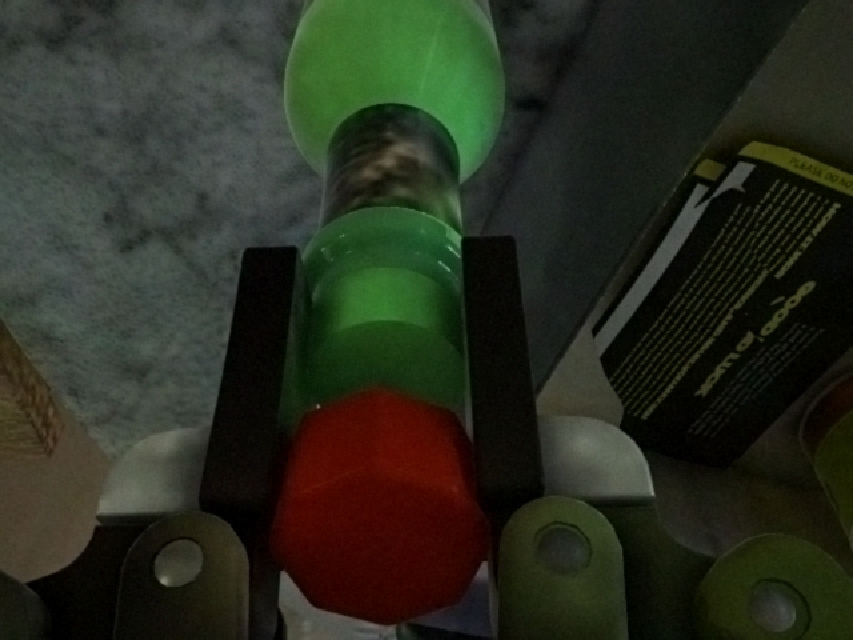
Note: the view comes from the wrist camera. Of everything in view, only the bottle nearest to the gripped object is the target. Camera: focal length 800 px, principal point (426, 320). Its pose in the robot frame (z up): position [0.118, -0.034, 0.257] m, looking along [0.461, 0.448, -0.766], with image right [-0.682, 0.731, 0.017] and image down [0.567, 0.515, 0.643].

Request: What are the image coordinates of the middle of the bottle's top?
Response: (387, 381)
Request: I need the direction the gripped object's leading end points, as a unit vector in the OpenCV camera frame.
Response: [-0.01, -0.48, 0.88]
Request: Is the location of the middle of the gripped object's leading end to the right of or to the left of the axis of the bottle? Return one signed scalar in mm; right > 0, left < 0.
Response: -0.1
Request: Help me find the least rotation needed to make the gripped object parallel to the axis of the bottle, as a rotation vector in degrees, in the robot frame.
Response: [-8, 8, 0]
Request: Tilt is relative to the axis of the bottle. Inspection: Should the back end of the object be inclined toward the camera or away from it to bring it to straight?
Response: The back end should be inclined 11° away from the camera.
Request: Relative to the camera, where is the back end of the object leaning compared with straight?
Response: Toward the camera
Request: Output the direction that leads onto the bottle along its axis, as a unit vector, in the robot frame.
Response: [0.00, 0.00, -1.00]
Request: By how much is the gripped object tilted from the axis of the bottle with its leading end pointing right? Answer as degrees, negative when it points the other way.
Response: 1
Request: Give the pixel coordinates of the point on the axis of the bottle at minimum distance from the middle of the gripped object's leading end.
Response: (384, 471)
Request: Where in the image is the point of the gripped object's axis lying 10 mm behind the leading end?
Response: (380, 531)
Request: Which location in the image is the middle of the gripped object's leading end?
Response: (384, 472)
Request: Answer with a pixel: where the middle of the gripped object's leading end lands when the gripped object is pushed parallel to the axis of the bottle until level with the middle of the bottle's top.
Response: (386, 382)
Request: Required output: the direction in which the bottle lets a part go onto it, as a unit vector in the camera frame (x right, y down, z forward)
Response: [-0.02, -0.64, 0.77]
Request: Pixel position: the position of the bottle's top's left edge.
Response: (305, 379)
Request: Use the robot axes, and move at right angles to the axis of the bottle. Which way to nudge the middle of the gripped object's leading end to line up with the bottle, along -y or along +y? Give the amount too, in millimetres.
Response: 0.1 mm -y
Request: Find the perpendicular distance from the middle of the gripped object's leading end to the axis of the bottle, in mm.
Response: 0.2
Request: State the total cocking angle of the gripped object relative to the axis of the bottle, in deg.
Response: 11
